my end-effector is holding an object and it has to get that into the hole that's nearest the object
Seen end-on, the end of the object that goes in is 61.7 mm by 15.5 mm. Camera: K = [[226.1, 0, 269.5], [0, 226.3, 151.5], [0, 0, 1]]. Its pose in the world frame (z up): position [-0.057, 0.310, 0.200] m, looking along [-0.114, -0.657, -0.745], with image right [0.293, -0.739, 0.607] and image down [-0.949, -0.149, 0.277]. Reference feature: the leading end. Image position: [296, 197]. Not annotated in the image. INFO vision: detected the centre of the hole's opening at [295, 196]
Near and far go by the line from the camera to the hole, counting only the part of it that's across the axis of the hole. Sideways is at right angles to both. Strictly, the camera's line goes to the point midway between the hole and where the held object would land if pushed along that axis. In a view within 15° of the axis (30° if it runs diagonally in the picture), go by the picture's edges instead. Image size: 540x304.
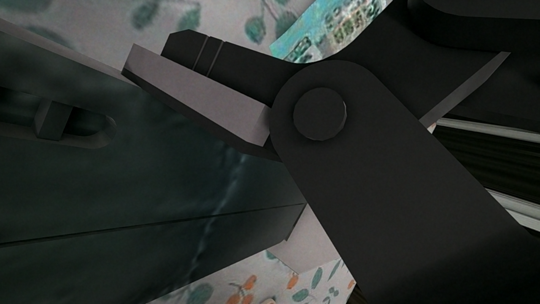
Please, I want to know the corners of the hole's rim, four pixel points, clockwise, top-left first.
[305, 149], [329, 162], [286, 241], [265, 226]
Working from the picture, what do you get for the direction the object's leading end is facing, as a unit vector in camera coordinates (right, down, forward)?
[0.48, 0.15, 0.87]
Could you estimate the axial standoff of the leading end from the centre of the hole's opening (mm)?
4 mm
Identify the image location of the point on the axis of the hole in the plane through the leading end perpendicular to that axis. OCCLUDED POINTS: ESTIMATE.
[294, 197]
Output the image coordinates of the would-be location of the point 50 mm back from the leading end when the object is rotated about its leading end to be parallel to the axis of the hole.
[266, 213]
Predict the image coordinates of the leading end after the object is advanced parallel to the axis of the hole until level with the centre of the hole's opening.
[297, 196]
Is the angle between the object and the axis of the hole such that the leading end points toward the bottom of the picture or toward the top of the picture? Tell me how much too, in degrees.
down, 9°
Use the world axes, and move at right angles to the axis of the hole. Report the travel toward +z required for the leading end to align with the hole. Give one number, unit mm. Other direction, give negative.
-1
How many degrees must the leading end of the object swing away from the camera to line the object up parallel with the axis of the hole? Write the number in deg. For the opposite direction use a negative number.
0
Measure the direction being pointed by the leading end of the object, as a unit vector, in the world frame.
[-0.10, -0.94, -0.31]
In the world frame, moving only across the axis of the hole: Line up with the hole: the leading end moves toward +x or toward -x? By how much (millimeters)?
-x, 1 mm
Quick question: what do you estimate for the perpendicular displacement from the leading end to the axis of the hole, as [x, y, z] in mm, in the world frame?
[-0.6, 0.6, -1.3]
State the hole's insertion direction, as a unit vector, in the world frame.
[0.00, -0.90, -0.43]
